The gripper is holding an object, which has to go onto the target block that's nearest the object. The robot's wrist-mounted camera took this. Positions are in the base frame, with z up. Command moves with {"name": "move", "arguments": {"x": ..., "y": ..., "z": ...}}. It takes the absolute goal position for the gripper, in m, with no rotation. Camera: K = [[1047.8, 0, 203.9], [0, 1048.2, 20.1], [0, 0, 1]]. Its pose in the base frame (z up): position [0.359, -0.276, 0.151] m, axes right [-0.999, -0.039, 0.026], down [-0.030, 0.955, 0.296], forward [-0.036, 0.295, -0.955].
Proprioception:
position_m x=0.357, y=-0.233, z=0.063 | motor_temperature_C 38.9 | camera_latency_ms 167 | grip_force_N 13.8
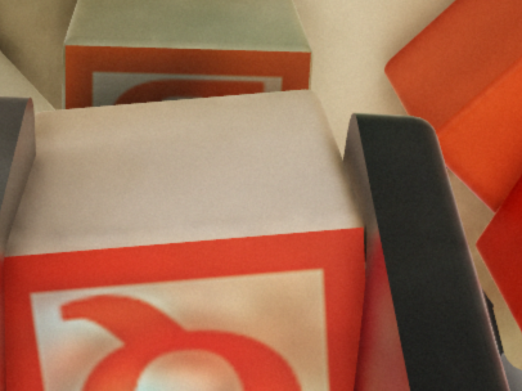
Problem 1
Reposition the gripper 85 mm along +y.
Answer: {"name": "move", "arguments": {"x": 0.357, "y": -0.148, "z": 0.063}}

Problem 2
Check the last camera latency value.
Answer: 167 ms
